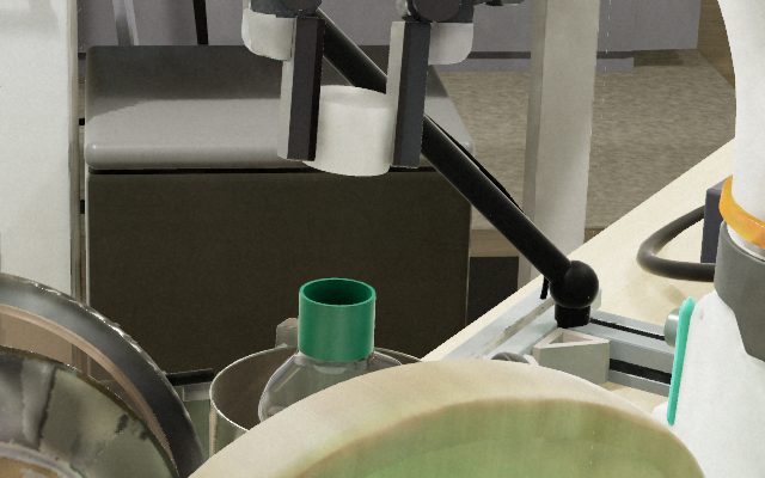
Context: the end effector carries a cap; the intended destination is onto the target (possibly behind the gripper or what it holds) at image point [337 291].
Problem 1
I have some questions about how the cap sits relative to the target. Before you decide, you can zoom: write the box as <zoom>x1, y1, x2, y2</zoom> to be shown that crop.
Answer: <zoom>90, 30, 450, 390</zoom>
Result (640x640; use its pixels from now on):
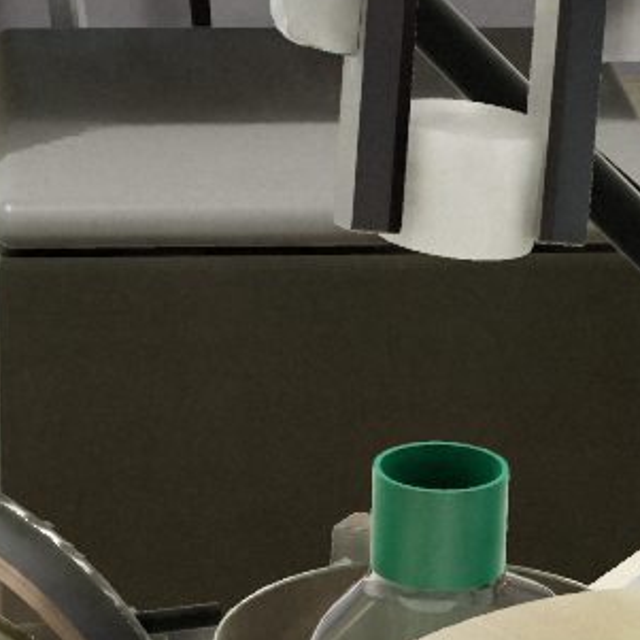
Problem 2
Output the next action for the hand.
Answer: Tilt the cap's back end 6.0° to the left and 3.7° nearer to the camera, pivoting on its lower end. Shift the cap 0.9 mm to the left and 3.0 mm nearer to the camera. Then slide it straight on.
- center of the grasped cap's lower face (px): [453, 237]
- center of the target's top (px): [441, 466]
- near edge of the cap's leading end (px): [453, 258]
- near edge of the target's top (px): [440, 492]
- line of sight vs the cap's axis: 75.3°
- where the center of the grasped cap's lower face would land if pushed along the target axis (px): [447, 458]
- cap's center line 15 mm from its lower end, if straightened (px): [455, 139]
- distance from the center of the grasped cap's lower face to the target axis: 3.1 mm
